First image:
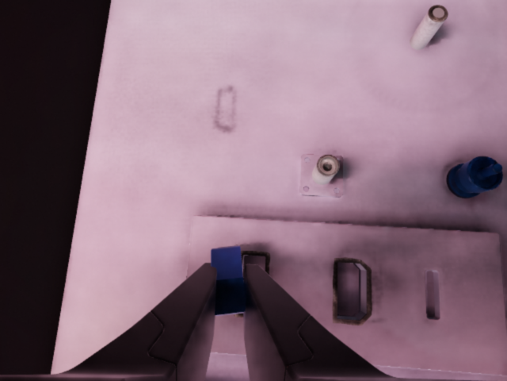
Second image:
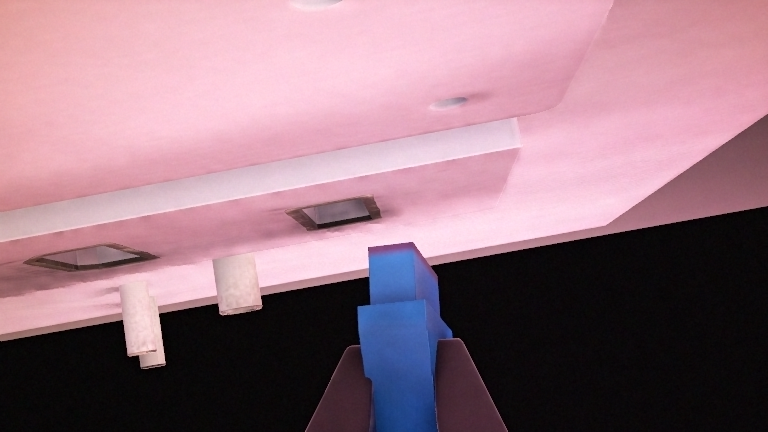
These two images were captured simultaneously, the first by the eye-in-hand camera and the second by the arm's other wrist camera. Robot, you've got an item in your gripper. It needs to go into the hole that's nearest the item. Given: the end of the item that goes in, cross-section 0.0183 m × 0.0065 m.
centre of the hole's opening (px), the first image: [252, 283]
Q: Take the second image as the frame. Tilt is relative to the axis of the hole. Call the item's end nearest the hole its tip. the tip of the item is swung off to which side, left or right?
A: right
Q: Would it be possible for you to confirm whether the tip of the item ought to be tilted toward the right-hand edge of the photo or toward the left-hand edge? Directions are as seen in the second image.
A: It ought to be tilted toward the left-hand edge.
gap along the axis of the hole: 0.0083 m
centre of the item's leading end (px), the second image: [404, 262]
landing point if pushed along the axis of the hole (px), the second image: [394, 208]
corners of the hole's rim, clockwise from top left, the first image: [242, 254], [266, 256], [262, 313], [238, 312]
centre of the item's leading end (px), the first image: [229, 272]
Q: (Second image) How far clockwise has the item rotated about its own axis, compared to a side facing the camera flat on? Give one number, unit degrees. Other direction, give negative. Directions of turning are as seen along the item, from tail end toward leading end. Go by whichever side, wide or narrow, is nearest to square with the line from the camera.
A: -12
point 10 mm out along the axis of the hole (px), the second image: [349, 282]
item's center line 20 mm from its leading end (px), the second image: [411, 397]
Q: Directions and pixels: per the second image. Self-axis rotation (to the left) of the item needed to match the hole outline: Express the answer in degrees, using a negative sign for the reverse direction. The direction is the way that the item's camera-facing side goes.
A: -9
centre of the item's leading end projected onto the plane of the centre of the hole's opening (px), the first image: [231, 271]
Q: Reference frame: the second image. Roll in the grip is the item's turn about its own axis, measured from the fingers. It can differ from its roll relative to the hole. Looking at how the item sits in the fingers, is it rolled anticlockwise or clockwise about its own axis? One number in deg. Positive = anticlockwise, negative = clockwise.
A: +8
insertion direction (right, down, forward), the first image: [0.04, 0.20, 0.98]
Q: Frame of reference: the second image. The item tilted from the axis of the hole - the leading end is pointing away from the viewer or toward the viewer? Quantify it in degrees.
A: away, 12°
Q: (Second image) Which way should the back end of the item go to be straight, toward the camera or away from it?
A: Away from the camera, by 12°.
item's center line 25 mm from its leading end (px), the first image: [228, 294]
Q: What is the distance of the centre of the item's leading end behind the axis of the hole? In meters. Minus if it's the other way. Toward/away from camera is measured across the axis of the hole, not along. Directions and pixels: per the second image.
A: +0.0034
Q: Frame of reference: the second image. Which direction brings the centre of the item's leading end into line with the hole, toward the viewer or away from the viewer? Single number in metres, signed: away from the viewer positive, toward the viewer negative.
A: -0.0034
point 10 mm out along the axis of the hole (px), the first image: [251, 285]
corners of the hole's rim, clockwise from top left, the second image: [297, 210], [361, 198], [372, 218], [317, 228]
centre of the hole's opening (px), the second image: [337, 214]
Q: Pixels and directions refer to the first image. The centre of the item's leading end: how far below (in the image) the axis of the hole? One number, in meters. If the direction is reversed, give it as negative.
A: -0.0044
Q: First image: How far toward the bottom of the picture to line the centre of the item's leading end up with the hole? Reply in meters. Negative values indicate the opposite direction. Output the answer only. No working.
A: +0.0044
